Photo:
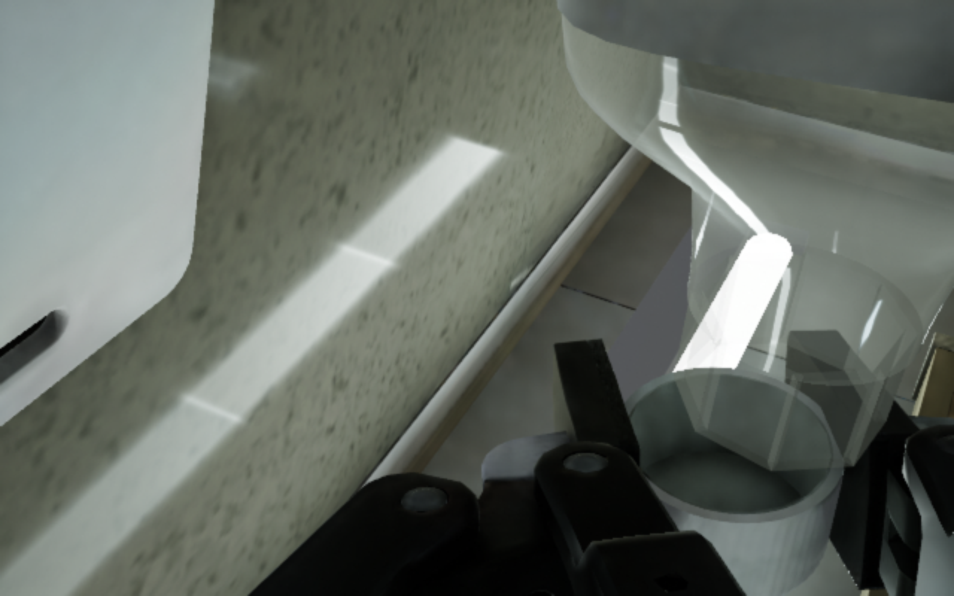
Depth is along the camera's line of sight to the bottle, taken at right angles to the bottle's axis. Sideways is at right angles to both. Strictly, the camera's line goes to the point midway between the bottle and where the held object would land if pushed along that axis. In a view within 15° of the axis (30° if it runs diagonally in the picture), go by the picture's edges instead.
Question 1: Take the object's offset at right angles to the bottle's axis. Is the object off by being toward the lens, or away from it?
Away from the lens, 6.5 mm.
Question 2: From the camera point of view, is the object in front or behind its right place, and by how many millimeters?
Behind, 6.5 mm
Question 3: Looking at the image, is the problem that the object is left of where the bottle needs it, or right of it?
It's left of it.
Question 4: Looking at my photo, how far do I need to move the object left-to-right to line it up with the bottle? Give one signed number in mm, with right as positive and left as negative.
+4.6 mm
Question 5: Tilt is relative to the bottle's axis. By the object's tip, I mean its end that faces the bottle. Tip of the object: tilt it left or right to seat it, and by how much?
Right by 5°
